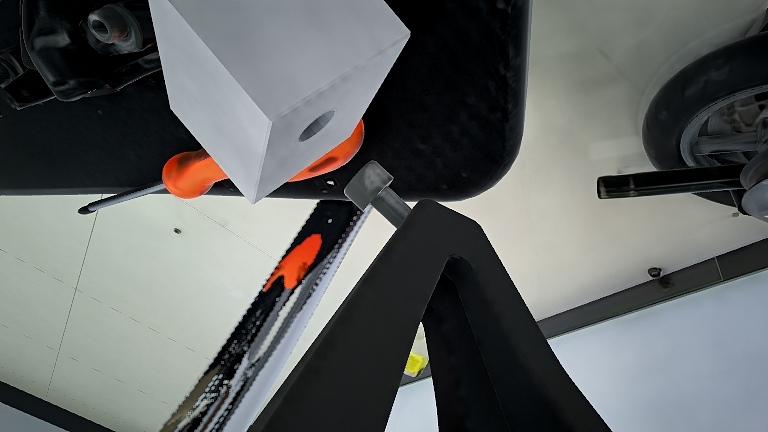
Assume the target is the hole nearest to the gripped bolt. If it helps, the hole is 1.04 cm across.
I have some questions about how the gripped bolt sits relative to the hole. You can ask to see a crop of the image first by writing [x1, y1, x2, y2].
[220, 60, 430, 270]
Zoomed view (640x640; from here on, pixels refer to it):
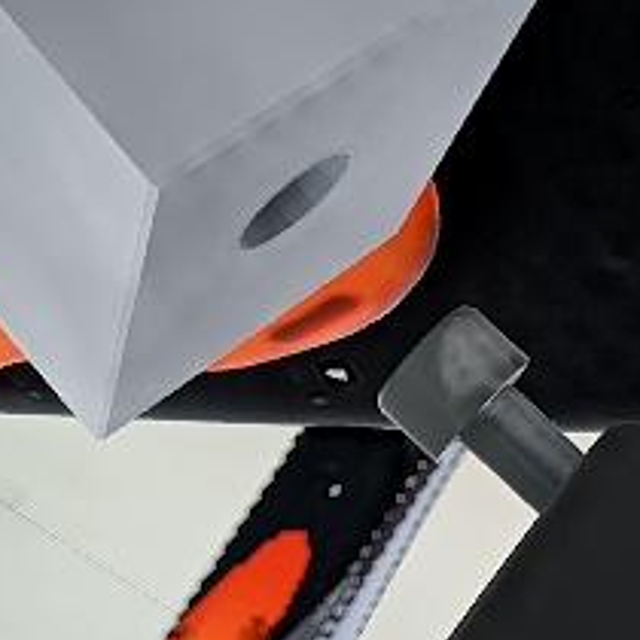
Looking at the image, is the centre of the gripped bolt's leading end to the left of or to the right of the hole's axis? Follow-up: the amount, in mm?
0 mm
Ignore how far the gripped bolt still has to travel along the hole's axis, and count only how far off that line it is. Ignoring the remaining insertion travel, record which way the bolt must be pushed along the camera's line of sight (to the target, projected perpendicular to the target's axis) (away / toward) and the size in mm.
Away, 3 mm
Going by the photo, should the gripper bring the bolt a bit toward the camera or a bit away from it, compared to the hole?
A bit away from the camera, 3 mm.
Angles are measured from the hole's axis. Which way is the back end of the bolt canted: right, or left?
It's canted right.
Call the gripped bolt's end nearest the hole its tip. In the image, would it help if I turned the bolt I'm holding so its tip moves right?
Yes
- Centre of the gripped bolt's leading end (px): (420, 352)
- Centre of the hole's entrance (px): (294, 202)
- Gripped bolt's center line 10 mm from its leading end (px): (525, 449)
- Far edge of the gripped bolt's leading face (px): (425, 358)
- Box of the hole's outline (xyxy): [239, 153, 348, 249]
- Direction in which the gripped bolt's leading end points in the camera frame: [-0.73, -0.68, 0.01]
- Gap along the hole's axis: 14 mm
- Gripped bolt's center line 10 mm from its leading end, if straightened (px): (512, 461)
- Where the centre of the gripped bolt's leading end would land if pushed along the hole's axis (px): (287, 195)
